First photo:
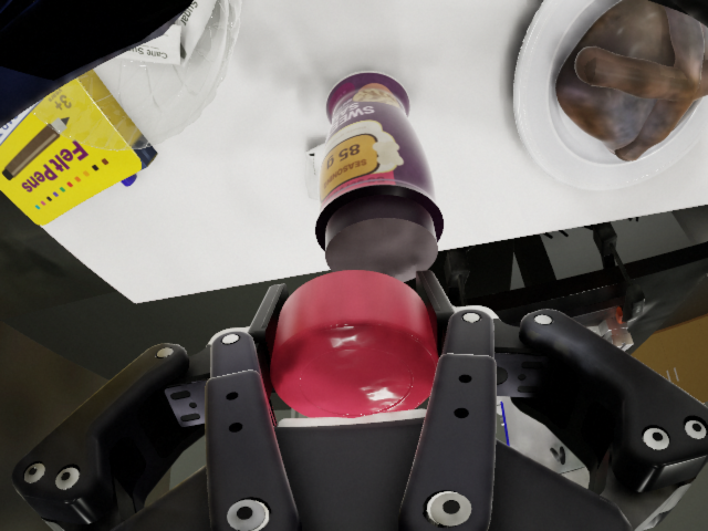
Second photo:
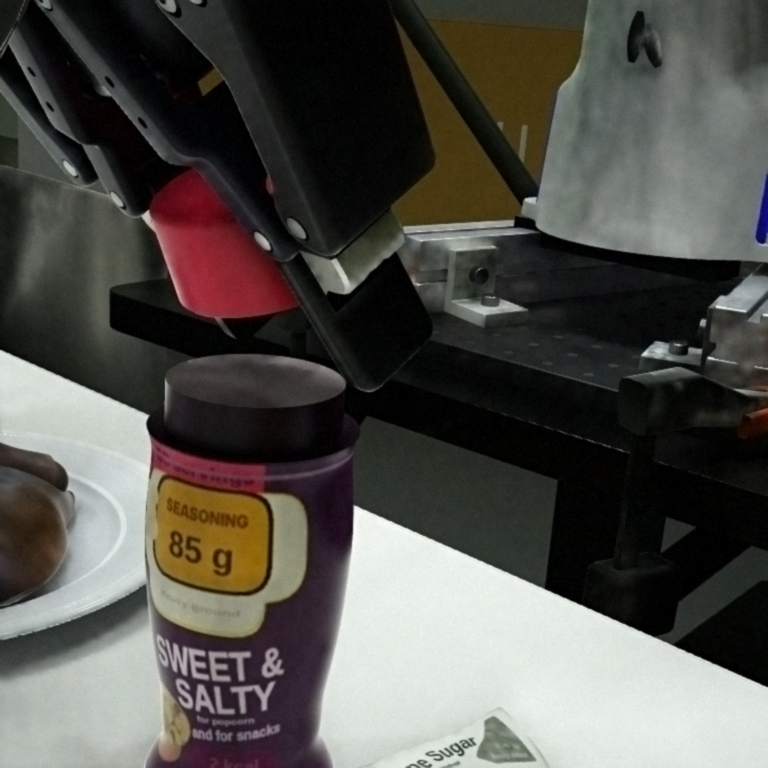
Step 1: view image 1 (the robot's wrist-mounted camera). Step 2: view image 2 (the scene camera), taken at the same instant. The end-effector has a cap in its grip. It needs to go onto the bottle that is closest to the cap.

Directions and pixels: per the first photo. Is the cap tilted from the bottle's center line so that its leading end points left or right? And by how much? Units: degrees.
left, 1 degree

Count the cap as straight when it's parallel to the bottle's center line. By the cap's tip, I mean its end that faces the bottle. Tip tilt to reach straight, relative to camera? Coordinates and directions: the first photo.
21° toward the camera.

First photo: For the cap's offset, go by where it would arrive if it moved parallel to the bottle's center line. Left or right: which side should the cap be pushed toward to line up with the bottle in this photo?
right

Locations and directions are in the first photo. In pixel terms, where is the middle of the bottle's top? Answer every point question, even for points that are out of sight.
x=382, y=256

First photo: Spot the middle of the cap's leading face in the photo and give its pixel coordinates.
x=354, y=331

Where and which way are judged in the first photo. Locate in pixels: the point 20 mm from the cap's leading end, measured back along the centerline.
x=355, y=379

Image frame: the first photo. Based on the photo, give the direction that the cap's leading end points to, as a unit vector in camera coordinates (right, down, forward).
[-0.02, -0.55, 0.83]

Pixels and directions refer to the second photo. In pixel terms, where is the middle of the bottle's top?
x=256, y=378

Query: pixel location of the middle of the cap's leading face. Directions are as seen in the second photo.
x=287, y=264

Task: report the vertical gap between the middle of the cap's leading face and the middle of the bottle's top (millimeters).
30 mm

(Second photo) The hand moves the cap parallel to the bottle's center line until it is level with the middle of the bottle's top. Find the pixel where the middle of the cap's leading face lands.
x=280, y=392

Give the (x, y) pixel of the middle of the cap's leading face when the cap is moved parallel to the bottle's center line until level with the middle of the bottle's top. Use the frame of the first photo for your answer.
x=352, y=258

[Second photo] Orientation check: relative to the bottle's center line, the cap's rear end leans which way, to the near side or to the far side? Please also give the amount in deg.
near side, 10 degrees

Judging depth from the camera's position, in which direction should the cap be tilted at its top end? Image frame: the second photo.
Away from the camera's position

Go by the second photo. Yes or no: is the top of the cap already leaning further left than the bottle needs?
yes
